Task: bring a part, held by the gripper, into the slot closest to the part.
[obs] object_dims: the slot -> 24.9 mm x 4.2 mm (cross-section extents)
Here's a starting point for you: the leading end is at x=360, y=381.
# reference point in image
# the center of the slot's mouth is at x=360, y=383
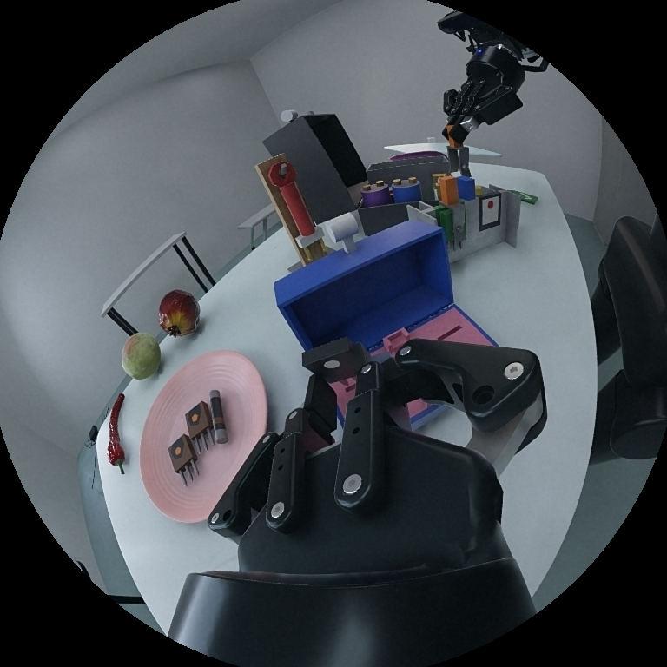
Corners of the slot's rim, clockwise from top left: x=344, y=388, x=373, y=373, x=375, y=377, x=346, y=393
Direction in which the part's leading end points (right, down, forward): [0.47, 0.47, 0.75]
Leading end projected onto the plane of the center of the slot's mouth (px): x=361, y=384

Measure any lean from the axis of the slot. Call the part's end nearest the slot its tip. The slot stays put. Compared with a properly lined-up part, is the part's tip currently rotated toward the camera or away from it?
The tip is rotated 5° away from the camera.

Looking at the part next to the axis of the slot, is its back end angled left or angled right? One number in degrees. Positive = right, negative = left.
-12

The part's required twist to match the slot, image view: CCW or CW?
CCW

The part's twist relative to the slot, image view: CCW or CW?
CW

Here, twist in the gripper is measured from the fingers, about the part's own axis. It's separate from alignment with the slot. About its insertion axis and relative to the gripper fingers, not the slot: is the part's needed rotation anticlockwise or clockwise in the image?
anticlockwise

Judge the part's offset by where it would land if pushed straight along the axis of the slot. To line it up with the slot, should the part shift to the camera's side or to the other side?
the other side

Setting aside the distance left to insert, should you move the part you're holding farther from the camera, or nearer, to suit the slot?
Farther

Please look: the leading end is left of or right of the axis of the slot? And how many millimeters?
Right, 0.9 mm
